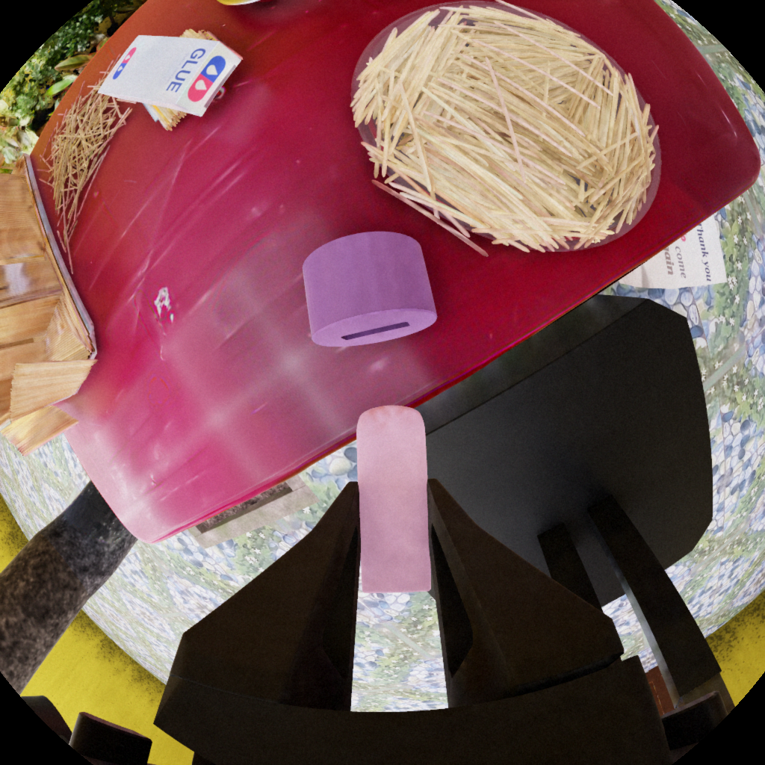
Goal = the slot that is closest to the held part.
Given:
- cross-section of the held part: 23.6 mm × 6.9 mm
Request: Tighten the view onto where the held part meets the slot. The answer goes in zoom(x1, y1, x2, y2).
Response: zoom(160, 290, 630, 760)
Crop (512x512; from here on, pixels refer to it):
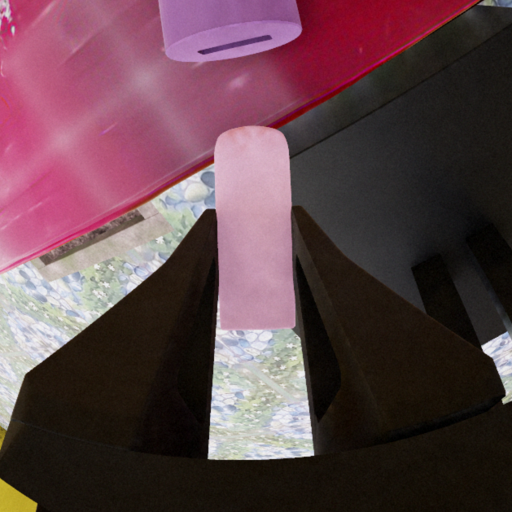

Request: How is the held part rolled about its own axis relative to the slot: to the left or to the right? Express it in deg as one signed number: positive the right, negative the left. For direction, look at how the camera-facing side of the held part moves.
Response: 10.9

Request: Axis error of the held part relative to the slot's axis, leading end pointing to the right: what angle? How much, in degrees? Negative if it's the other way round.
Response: 7.8

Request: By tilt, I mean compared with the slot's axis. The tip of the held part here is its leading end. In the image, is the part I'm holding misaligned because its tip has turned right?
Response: Yes

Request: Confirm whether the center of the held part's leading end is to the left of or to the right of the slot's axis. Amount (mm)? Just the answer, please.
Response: Right, 0.3 mm

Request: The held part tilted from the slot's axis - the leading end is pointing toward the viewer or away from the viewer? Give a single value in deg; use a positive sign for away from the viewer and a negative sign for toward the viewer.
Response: 12.3

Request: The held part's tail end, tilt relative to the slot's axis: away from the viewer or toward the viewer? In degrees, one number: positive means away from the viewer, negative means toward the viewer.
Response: -12.3

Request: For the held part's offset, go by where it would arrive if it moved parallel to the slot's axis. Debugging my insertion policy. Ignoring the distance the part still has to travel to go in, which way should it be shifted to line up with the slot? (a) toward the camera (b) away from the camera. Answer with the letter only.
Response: a

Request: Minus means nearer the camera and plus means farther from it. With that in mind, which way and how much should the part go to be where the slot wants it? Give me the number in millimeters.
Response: -2.7 mm
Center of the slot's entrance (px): (234, 45)
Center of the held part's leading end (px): (250, 127)
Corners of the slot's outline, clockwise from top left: (195, 51), (269, 34), (272, 39), (203, 54)
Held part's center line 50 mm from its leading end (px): (256, 281)
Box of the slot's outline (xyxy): [195, 34, 272, 54]
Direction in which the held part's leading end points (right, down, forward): [-0.04, -0.96, 0.27]
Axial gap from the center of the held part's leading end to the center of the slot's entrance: 27.1 mm
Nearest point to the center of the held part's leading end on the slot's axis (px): (249, 127)
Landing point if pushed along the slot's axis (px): (235, 46)
